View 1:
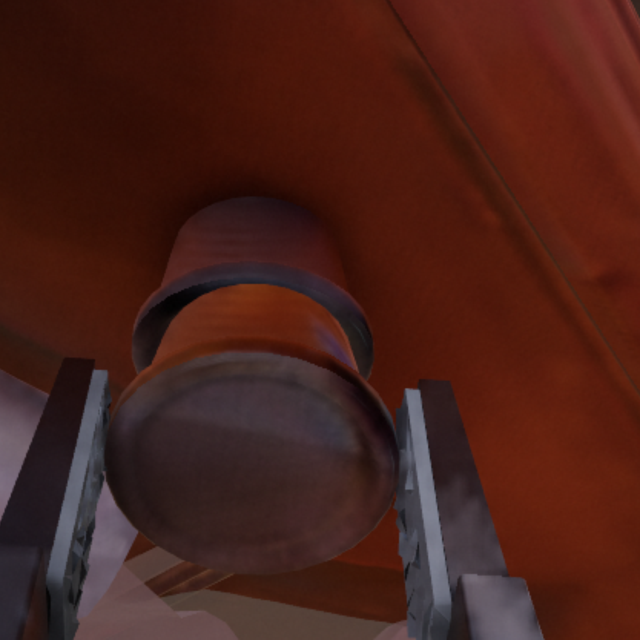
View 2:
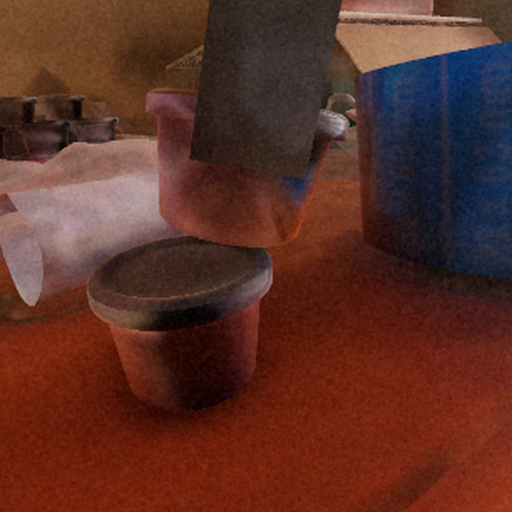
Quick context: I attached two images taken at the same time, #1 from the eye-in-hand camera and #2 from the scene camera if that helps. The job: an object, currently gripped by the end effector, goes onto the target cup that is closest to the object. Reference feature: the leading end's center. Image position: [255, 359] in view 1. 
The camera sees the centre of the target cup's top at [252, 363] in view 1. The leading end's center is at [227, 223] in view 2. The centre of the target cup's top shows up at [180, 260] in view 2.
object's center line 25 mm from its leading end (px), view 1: [250, 471]
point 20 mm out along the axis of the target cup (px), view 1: [248, 465]
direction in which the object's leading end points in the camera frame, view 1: [0.05, -0.50, 0.86]
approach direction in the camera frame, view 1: [0.04, -0.70, 0.71]
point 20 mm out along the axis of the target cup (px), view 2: [170, 173]
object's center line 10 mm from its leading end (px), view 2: [234, 178]
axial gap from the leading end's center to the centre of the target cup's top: 8.1 mm
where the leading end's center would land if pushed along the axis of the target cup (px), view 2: [230, 258]
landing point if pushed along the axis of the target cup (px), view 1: [256, 319]
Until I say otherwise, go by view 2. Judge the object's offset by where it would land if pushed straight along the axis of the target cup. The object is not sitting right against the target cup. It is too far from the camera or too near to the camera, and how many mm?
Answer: Too near to the camera, by 2.5 mm.
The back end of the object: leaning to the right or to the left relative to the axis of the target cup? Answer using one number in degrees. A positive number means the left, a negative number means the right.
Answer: -14
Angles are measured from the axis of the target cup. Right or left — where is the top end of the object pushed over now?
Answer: It is pushed over to the right.
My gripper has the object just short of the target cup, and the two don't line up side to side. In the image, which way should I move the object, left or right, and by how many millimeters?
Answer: Left, 11.3 mm
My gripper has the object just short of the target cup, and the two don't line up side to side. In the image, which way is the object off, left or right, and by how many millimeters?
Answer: Right, 11.3 mm
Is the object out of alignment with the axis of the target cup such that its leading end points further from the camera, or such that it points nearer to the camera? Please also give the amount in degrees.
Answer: further, 2°
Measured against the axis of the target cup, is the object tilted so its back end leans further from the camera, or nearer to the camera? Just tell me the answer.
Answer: nearer
